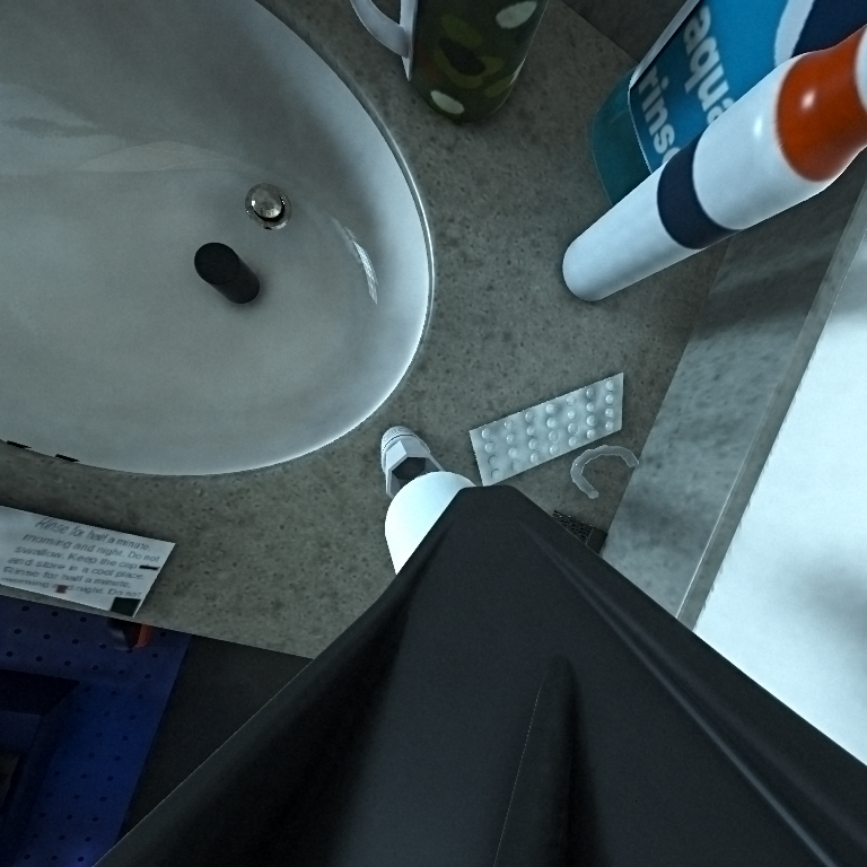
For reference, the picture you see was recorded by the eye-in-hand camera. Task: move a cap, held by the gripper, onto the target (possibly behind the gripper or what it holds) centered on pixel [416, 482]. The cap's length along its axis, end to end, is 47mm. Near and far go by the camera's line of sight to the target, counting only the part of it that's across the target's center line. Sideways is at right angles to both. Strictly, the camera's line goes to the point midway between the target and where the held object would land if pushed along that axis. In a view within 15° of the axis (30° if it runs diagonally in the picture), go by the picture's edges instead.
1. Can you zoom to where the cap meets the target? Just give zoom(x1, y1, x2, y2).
zoom(370, 430, 550, 610)
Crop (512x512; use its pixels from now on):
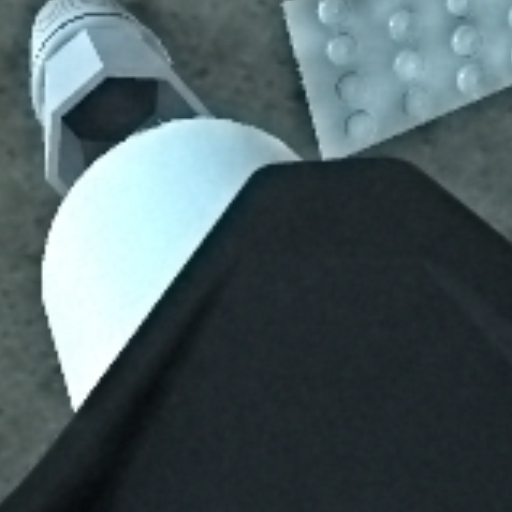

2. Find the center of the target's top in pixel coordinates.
(132, 148)

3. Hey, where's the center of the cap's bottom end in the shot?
(182, 245)

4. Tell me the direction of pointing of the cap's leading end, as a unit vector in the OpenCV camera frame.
[-0.32, -0.25, 0.92]

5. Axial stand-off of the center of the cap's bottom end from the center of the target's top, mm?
30.2 mm

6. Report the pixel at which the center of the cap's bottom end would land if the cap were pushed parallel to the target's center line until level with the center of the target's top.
(143, 163)

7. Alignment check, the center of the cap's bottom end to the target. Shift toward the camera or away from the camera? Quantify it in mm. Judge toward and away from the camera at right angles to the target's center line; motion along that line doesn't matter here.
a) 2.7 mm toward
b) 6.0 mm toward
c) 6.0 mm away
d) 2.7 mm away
a

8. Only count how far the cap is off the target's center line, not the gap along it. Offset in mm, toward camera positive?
-2.7 mm

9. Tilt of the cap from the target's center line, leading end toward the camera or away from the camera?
toward

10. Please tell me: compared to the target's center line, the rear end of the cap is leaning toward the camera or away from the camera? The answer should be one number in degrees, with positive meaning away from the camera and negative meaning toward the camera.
12

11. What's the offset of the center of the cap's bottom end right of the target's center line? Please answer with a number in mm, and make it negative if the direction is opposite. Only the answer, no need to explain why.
0.6
